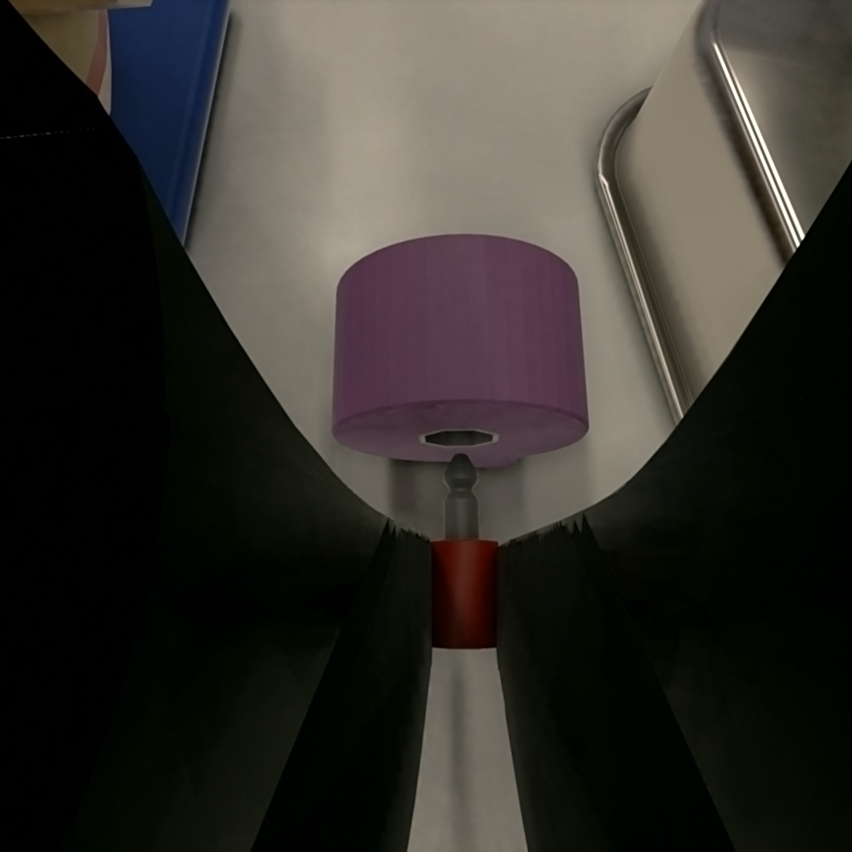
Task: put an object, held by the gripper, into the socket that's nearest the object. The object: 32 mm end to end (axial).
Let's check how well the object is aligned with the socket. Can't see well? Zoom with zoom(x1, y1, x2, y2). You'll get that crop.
zoom(230, 300, 620, 690)
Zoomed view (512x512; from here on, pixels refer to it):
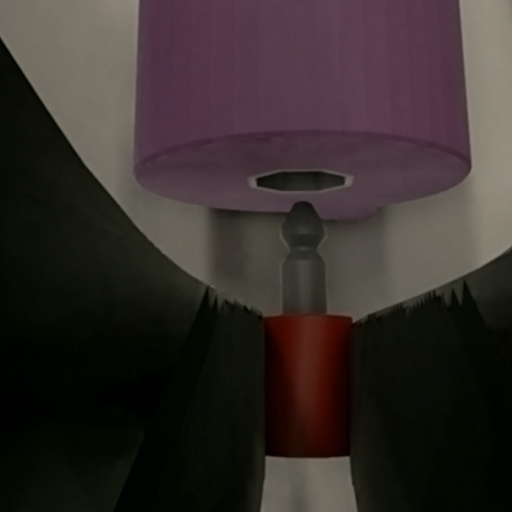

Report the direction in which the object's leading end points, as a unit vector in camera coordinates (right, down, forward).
[0.00, -0.96, 0.27]

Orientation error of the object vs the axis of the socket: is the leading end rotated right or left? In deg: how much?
0°

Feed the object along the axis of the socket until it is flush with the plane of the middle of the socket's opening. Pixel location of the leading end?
(302, 174)

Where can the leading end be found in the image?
(302, 202)

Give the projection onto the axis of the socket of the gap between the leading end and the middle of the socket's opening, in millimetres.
4

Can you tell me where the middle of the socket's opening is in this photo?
(300, 181)

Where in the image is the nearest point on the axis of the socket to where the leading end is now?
(300, 208)

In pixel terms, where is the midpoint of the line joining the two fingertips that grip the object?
(304, 305)

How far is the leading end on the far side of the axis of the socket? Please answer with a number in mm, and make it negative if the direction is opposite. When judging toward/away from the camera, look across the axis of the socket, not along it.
-4

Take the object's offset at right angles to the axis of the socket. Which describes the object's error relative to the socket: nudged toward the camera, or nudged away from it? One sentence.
It's nudged toward the camera.

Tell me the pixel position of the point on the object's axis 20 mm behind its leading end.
(304, 356)
